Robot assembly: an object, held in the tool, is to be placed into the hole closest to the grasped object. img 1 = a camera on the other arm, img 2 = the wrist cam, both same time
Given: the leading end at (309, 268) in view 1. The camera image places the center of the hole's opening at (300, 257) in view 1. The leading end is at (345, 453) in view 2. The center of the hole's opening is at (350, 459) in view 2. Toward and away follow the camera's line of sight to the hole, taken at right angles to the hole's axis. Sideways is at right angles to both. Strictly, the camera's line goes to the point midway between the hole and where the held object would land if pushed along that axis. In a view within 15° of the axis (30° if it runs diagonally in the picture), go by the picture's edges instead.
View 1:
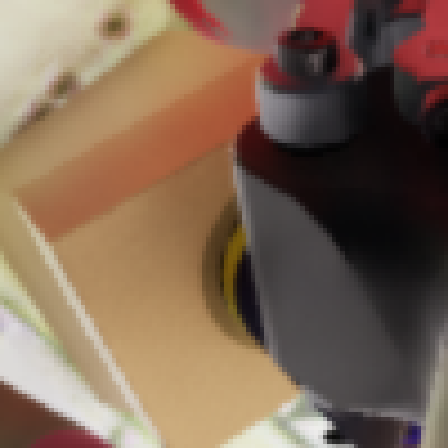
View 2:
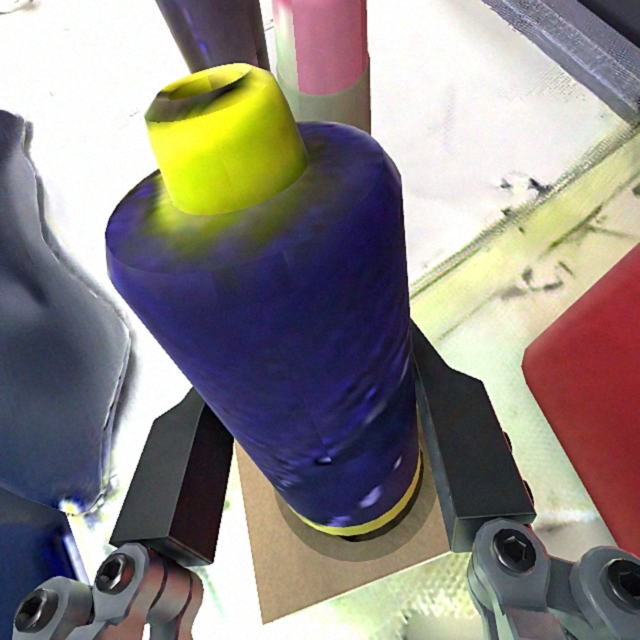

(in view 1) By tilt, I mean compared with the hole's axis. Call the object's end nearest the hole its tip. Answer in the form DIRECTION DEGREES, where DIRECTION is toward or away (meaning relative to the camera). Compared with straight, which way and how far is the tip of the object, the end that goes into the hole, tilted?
away 10
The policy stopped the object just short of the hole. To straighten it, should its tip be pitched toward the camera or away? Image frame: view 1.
Its tip should be pitched toward the camera.
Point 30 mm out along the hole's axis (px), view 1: (352, 300)
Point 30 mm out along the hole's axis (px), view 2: (329, 438)
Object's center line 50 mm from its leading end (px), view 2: (319, 381)
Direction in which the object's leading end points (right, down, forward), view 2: [0.20, 0.66, 0.72]
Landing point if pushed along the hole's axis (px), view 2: (349, 457)
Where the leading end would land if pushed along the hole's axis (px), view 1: (298, 259)
